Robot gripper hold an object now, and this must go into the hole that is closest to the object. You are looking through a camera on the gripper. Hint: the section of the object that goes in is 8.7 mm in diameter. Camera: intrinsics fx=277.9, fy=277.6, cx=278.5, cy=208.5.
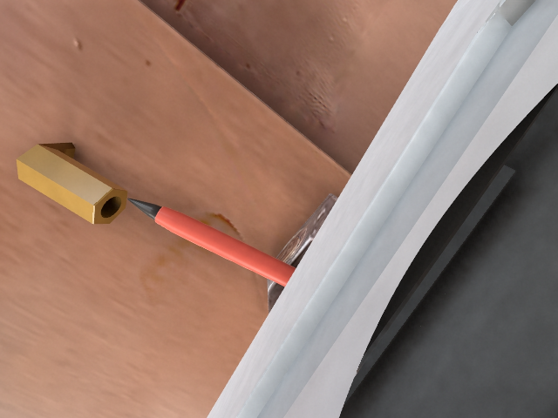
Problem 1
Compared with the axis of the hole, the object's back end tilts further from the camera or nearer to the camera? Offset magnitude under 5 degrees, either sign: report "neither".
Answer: Further
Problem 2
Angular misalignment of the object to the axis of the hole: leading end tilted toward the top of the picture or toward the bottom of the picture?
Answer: Down
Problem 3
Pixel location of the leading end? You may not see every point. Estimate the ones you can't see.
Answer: [127, 198]
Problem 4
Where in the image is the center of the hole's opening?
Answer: [111, 207]
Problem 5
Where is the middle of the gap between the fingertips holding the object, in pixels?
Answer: [319, 284]
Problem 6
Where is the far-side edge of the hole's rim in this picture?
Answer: [117, 210]
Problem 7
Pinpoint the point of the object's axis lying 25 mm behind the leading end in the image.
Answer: [185, 226]
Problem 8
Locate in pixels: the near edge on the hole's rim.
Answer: [104, 203]
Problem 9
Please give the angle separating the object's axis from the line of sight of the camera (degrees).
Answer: 70
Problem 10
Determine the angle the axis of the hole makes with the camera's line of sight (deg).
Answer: 58
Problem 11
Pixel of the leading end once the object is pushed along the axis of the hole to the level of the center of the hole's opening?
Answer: [121, 195]
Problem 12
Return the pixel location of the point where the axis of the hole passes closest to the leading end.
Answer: [117, 210]
